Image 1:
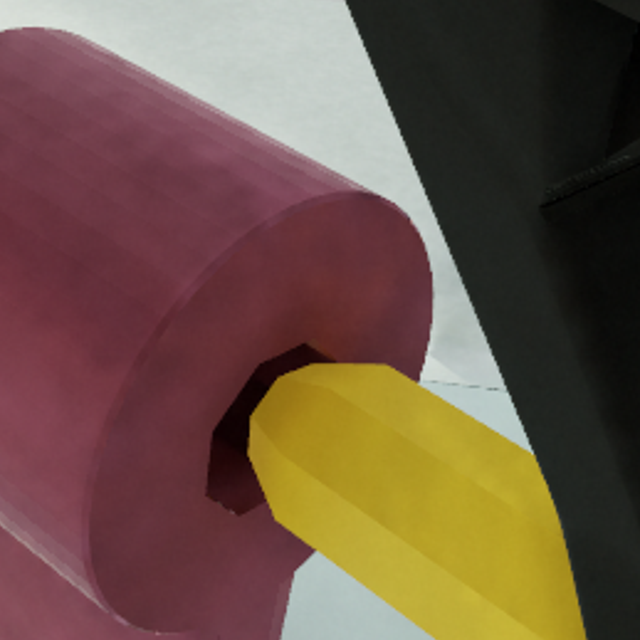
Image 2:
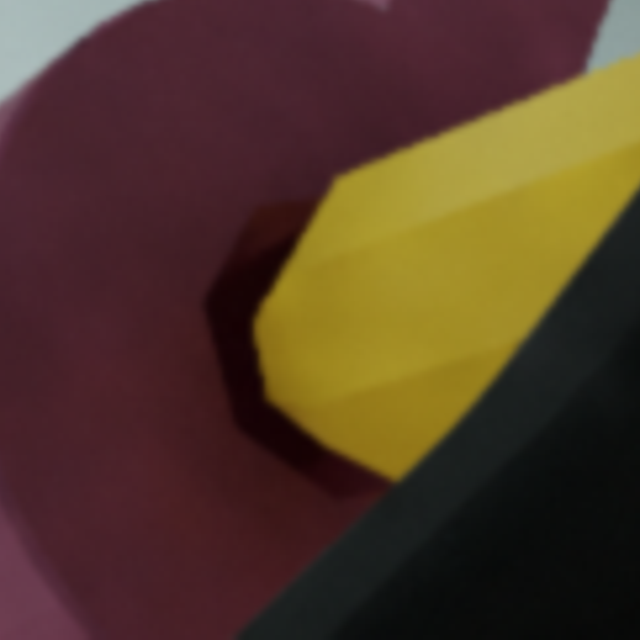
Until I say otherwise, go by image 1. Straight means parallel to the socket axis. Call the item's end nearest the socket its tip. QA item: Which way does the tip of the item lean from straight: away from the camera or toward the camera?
The tip leans 7° away from the camera.
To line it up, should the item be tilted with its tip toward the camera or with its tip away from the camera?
Tilt it 7° with its tip toward the camera.
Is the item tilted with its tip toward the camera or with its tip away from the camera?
It's tilted 7° with its tip away from the camera.
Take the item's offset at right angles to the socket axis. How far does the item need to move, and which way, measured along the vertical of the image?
1.9 mm toward the bottom
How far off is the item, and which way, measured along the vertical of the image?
1.9 mm toward the top
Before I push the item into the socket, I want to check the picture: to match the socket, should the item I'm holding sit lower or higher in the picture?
lower
